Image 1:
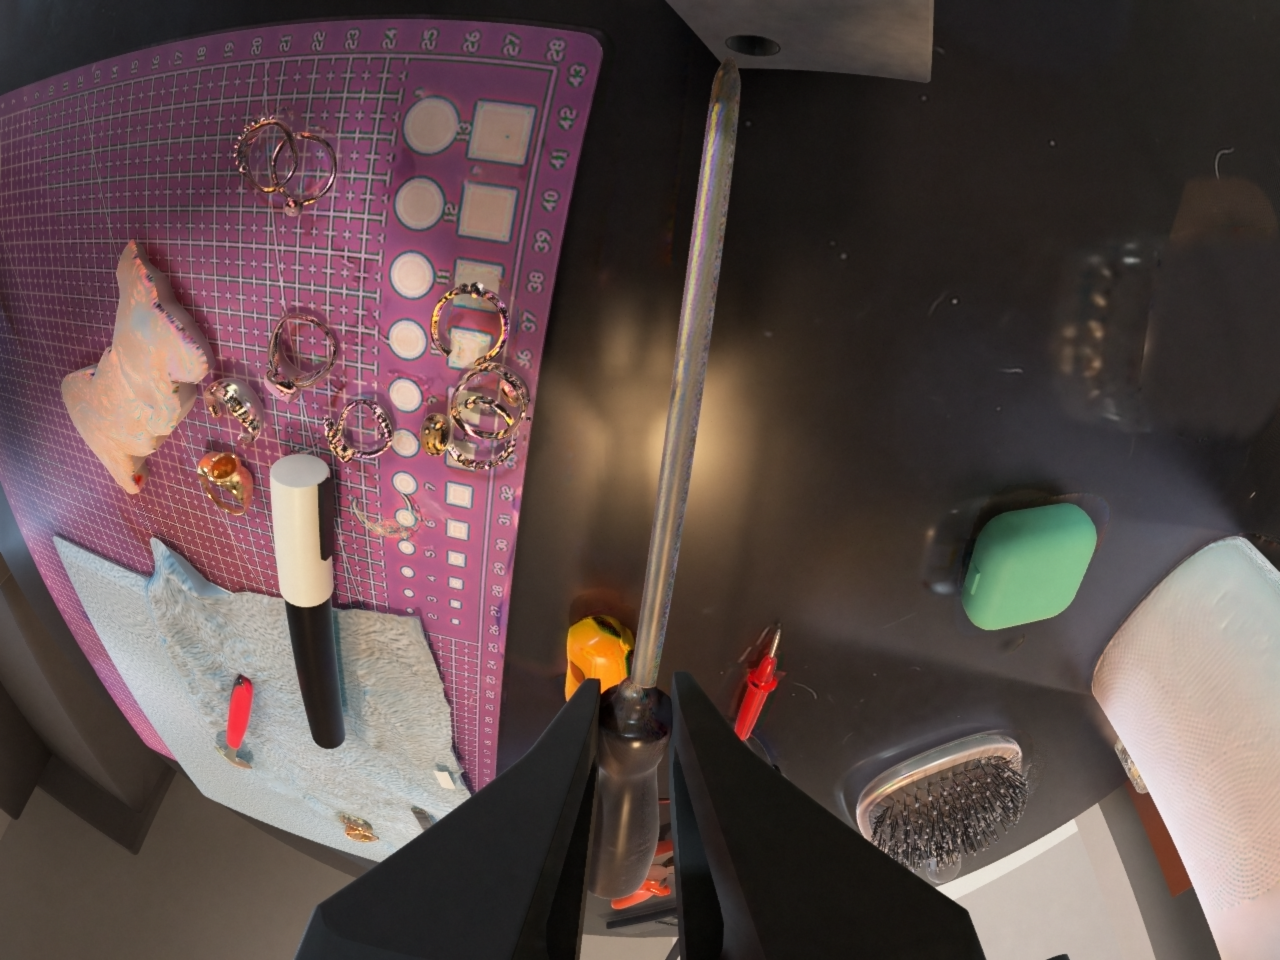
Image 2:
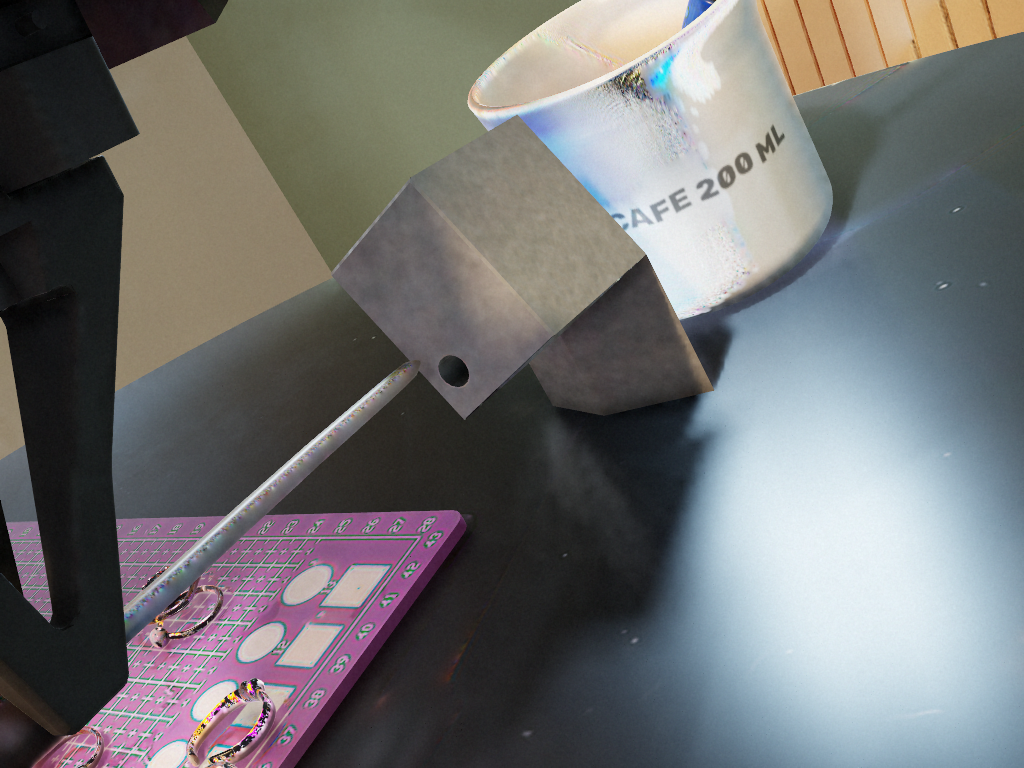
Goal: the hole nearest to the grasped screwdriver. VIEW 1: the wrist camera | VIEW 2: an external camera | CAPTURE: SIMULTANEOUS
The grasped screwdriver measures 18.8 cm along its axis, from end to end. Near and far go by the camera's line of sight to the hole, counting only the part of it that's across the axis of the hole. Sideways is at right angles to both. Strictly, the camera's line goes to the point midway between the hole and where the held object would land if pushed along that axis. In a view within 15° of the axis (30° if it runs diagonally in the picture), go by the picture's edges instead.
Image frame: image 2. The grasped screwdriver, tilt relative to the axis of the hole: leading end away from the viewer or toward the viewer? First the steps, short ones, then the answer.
Leading end at (419, 361)
50 mm back along its center line: (276, 484)
If it were straight, that would be at (275, 474)
The difference has a component of 6.3 px away from the viewer
At about 3.65 px/mm, that's 6.3 / 3.65 = 1.7 mm
Its tail end leans asin(1.7 / 50) = 2° that way, so its leading end points toward the viewer
Answer: Toward

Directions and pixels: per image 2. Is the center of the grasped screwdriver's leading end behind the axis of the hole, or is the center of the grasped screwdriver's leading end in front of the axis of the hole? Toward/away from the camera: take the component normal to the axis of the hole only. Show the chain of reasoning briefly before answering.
Image 2: leading end at (419, 361), hole at (453, 371)
Image 1: leading end at (730, 56), hole at (752, 45)
Let g be the gap along the axis, d the offset away from image 2's camera, and s the offset downward in image 2
s ≈ -6.1 mm
In image 2 it looks 4.3 mm out along the axis: 0.65 g + 0.76 d + 0.01 s = 4.3
In image 1 it looks -2.9 mm across the axis (right is positive): -0.98 d + 0.22 s = -2.9
Solving: g = 4.9 mm, d = 1.6 mm
Answer: Behind

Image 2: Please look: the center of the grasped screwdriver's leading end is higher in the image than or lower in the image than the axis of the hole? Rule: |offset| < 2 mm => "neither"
Higher

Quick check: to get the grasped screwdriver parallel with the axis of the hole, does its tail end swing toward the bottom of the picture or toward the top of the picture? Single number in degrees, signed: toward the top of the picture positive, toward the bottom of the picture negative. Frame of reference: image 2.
2
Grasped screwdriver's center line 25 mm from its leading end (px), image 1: (706, 225)
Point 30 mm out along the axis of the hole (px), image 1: (732, 233)
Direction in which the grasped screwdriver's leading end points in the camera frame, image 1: [0.13, -0.92, -0.38]
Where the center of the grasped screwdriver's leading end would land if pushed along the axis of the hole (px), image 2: (431, 352)
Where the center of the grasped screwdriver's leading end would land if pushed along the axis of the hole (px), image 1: (733, 27)

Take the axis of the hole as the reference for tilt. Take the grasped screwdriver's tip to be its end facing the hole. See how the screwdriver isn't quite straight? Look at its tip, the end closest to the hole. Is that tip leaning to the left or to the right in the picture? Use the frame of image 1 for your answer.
Right
